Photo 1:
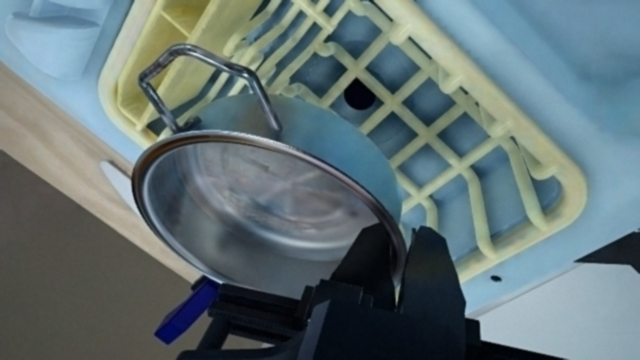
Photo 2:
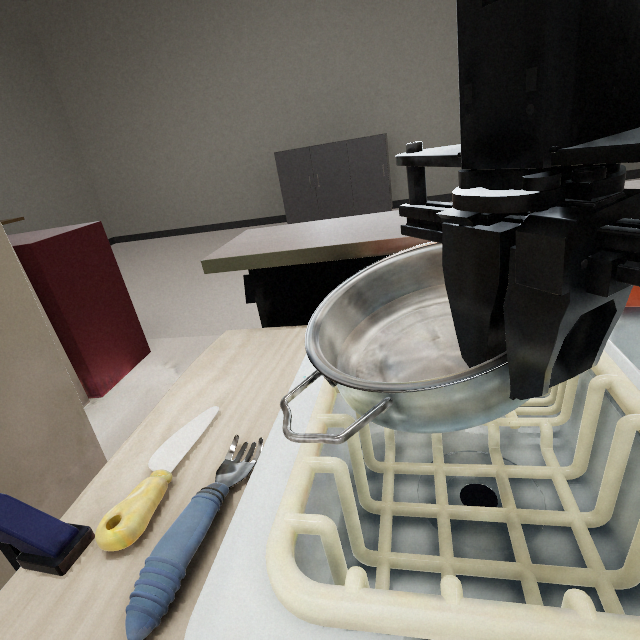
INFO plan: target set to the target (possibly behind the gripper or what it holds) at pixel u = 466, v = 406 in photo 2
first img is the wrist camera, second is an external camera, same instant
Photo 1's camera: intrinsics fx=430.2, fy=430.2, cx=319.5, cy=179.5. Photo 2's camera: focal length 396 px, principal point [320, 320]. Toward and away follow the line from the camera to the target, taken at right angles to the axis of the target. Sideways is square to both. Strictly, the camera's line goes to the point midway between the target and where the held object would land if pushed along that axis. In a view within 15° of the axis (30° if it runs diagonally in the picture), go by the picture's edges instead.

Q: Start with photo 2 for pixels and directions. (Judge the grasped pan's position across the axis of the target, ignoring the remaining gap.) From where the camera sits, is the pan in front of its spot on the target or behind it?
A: behind

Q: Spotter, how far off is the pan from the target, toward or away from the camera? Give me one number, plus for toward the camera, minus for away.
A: -11.6 mm

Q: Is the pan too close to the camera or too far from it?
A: Too far

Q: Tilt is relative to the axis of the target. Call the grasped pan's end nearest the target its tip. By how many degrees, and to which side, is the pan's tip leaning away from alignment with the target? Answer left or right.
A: 11 degrees, right

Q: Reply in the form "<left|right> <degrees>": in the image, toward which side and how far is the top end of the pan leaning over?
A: left 11

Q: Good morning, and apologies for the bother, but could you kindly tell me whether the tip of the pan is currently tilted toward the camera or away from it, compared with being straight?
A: Away

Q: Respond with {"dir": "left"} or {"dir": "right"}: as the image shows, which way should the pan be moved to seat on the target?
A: {"dir": "right"}

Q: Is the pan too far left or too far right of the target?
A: left

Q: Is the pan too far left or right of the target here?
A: left
